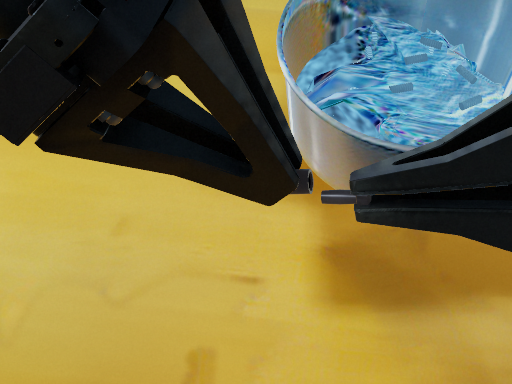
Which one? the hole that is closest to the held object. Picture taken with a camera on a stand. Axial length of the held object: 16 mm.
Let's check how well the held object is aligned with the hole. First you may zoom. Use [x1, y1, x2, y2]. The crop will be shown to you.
[280, 130, 380, 230]
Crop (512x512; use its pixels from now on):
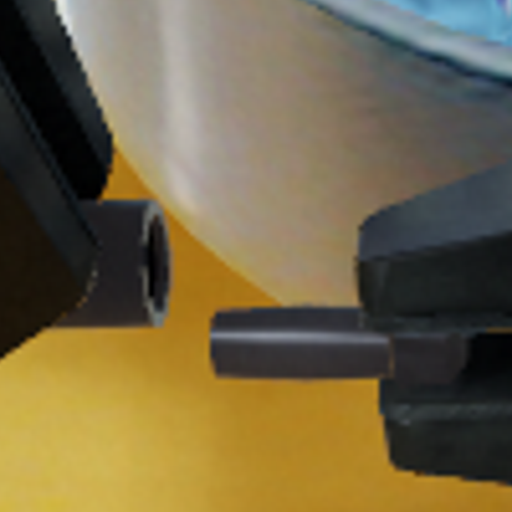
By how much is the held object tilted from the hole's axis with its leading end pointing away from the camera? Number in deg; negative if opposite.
4
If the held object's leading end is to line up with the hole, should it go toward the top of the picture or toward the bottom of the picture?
Up
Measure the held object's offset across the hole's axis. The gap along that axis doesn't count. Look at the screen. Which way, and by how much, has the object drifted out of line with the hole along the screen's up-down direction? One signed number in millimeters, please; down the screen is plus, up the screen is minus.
+5.4 mm
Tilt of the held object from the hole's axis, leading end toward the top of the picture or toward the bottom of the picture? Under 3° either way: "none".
none
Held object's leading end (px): [219, 344]
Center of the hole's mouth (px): [156, 263]
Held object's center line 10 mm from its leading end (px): [366, 342]
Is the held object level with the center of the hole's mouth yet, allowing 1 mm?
No
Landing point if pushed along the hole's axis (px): [167, 345]
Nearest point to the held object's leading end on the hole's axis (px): [208, 261]
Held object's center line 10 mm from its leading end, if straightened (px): [368, 340]
